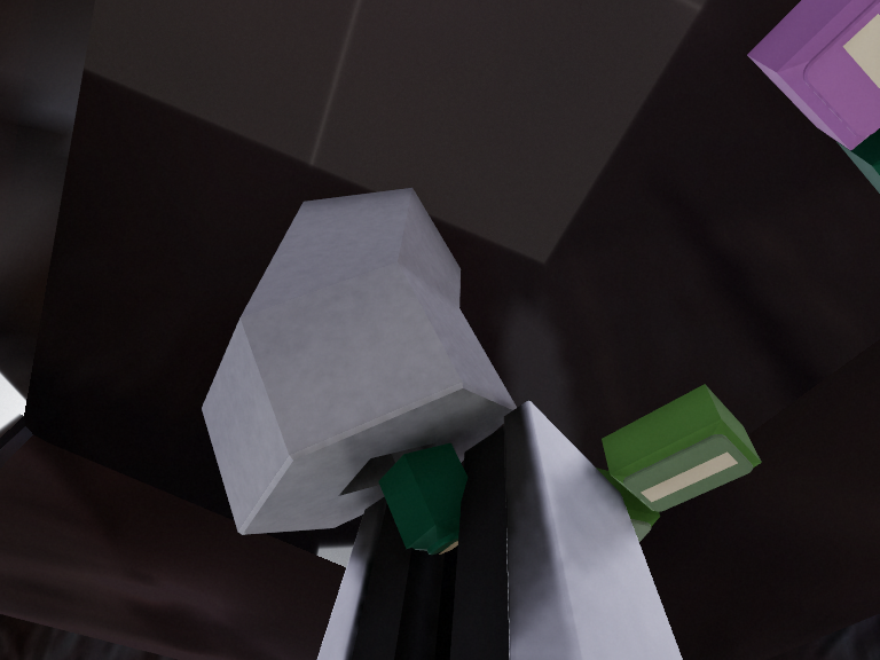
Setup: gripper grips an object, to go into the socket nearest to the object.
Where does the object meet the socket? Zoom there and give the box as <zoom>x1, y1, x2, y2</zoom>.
<zoom>260, 310, 510, 560</zoom>
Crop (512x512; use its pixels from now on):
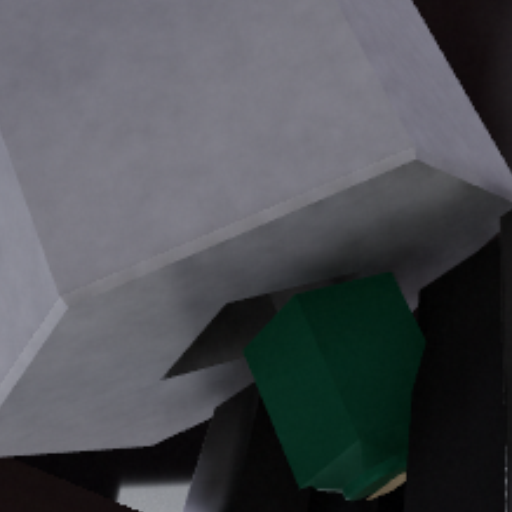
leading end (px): [316, 310]
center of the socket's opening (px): [261, 325]
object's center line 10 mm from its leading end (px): [382, 455]
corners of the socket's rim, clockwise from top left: [226, 303], [364, 270], [291, 344], [159, 381]
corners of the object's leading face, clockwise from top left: [294, 294], [391, 271], [336, 325], [242, 350]
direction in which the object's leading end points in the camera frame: [-0.42, -0.79, 0.44]
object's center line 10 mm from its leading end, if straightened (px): [383, 454]
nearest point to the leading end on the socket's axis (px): [268, 341]
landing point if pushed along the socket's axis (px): [309, 294]

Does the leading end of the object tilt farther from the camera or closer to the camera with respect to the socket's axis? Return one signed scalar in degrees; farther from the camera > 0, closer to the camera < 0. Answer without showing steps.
0

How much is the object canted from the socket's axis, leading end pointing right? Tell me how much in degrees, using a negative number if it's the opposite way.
1

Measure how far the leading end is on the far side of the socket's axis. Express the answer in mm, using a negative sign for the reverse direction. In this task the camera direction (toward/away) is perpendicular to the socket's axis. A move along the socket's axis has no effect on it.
-1.6
